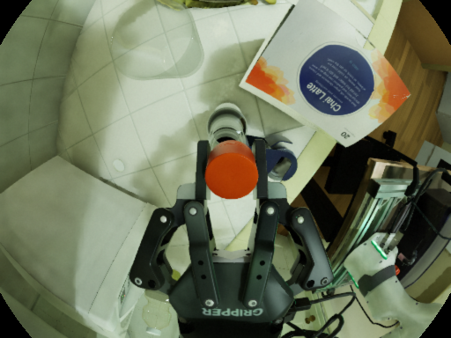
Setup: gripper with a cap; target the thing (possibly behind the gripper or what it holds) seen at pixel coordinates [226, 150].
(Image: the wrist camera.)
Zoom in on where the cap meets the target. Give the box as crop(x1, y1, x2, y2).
crop(170, 110, 270, 210)
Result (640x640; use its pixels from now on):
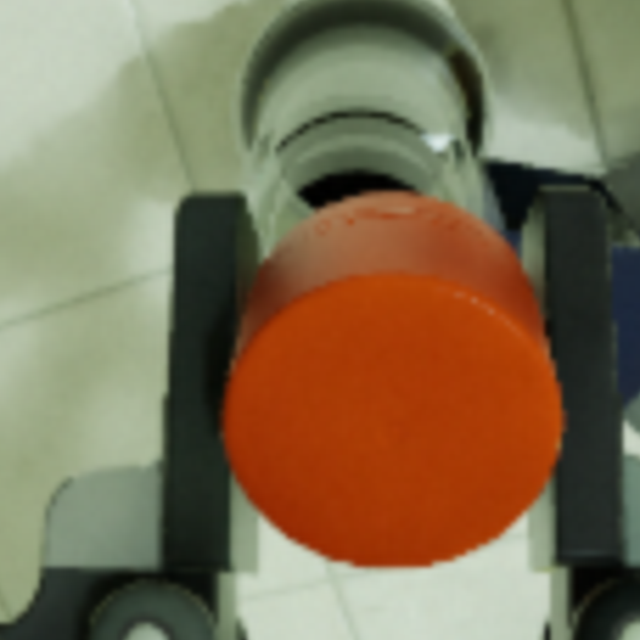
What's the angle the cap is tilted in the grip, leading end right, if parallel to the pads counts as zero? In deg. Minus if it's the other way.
0
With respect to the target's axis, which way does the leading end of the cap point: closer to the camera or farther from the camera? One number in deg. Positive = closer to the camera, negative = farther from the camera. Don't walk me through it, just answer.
2
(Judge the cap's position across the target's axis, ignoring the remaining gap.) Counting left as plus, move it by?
3.8 mm
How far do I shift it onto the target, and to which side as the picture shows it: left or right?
3.8 mm to the left
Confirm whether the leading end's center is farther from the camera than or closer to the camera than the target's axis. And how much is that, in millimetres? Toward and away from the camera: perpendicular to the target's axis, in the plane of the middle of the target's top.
Farther, 5.4 mm
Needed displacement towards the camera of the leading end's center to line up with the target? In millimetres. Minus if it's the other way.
5.4
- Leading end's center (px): (392, 331)
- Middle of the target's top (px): (357, 260)
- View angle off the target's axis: 20°
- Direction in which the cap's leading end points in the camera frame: [0.03, -0.46, 0.89]
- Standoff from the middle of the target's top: 7.5 mm
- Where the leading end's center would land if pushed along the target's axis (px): (391, 305)
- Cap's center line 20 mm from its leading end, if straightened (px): (395, 416)
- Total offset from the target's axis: 6.6 mm
